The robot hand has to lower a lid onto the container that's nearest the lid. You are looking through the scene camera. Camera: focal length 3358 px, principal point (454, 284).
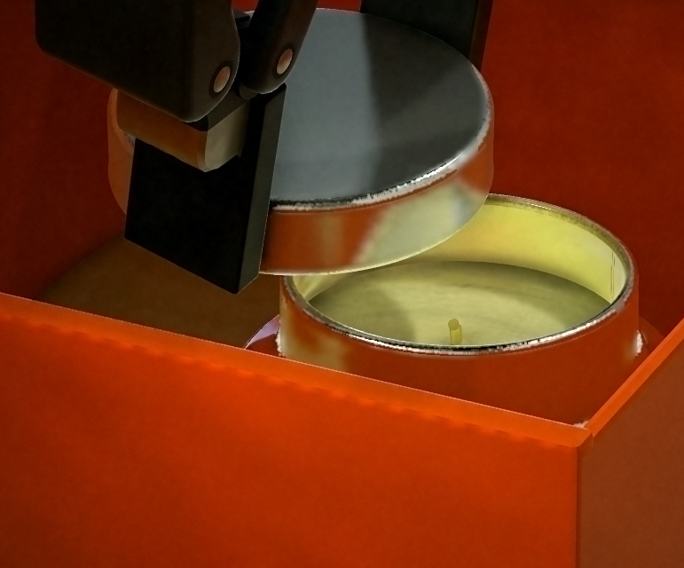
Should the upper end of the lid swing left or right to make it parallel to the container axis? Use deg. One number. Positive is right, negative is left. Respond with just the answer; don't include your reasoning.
-1
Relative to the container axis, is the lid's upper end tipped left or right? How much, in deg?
Right, 1°
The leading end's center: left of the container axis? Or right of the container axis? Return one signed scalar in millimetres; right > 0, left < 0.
-25.9
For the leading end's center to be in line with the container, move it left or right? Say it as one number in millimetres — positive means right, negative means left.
25.9
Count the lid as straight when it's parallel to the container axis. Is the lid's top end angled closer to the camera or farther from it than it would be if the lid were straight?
It's angled closer to the camera.
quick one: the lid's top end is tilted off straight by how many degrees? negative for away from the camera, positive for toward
+8°
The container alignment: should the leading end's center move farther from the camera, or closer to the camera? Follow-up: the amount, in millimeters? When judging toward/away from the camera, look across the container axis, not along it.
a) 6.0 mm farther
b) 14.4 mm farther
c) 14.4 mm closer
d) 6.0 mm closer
c
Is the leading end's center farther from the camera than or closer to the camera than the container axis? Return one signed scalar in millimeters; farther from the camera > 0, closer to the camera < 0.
14.4
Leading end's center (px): (301, 169)
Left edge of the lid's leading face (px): (108, 168)
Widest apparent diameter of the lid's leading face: 384 px
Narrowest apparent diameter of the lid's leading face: 206 px
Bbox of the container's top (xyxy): [278, 189, 637, 350]
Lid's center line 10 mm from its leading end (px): (301, 118)
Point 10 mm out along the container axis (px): (459, 211)
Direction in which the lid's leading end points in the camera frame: [-0.02, 0.83, 0.56]
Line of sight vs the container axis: 64°
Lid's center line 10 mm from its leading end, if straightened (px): (300, 114)
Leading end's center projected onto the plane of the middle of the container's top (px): (302, 228)
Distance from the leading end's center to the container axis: 29.6 mm
